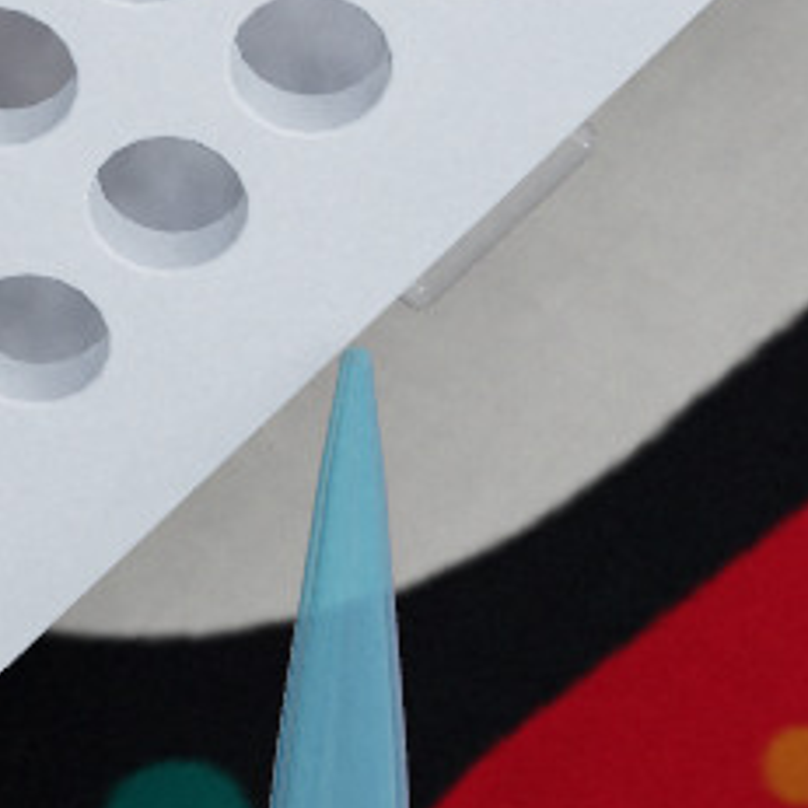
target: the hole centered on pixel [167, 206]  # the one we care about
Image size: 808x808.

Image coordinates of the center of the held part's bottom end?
x=356, y=358
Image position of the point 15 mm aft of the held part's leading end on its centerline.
x=347, y=573
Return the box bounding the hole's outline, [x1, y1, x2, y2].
[89, 140, 244, 272]
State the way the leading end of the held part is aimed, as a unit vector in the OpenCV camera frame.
[0.02, -0.55, 0.83]
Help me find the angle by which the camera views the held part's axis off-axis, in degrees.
40
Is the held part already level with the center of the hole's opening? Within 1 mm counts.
no
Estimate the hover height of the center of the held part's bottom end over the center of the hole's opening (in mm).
3.5
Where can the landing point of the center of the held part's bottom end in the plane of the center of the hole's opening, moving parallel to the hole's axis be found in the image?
x=358, y=319
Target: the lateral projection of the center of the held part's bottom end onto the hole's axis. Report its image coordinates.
x=161, y=245
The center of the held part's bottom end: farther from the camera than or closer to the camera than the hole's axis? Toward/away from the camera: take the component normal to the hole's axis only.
farther
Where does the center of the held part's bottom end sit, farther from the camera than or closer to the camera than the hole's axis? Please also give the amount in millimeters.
5.5 mm farther
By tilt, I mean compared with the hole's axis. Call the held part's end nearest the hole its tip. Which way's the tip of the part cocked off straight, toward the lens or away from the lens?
Toward
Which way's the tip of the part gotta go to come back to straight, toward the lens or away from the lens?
Away
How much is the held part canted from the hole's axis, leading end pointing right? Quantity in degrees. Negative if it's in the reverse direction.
0
